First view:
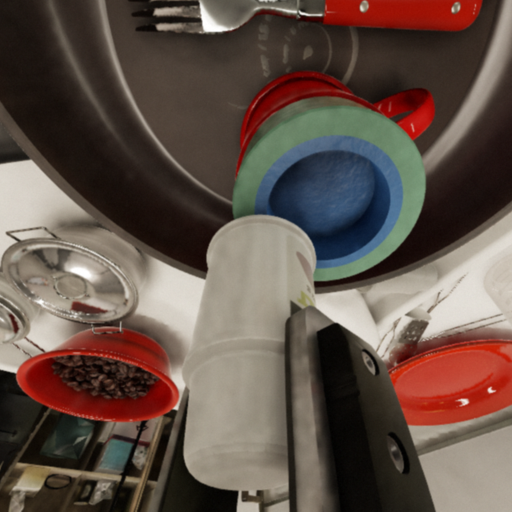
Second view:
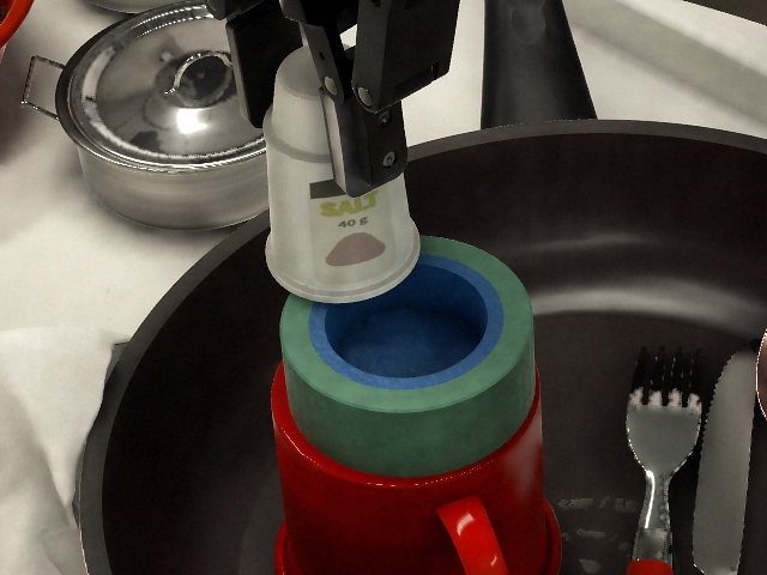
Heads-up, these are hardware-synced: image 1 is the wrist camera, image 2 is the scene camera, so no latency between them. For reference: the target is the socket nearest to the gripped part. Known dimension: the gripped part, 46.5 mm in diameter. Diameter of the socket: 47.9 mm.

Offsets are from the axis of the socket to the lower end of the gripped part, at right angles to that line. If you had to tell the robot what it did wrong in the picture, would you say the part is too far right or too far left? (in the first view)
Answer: I'd say it's too far left.
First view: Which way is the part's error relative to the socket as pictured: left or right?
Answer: Left
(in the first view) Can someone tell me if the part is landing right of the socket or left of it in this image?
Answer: It's landing left of it.
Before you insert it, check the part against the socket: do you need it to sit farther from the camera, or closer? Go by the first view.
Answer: Closer
